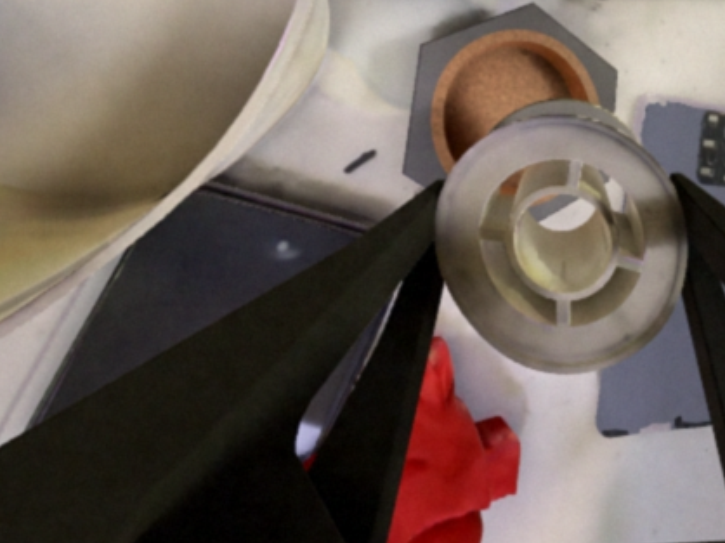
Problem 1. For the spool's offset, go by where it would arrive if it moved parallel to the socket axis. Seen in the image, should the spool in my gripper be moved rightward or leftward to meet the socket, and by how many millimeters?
Leftward, 3.9 mm
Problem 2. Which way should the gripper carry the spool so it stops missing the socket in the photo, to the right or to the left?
It should carry it to the left.
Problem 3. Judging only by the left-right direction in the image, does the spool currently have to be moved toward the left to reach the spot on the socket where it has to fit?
Yes
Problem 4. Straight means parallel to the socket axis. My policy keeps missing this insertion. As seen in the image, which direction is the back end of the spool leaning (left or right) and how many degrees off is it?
Left, 19 degrees
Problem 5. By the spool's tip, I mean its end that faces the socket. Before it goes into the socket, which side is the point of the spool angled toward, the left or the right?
It's angled toward the right.
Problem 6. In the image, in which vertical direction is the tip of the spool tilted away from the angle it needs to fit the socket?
Up
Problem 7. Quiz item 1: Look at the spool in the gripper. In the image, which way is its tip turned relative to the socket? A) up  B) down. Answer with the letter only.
A
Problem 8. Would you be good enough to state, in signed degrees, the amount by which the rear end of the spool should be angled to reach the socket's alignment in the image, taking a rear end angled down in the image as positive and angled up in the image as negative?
-5°
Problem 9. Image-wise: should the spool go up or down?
Up
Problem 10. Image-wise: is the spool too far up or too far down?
Too far down
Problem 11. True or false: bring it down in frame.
False
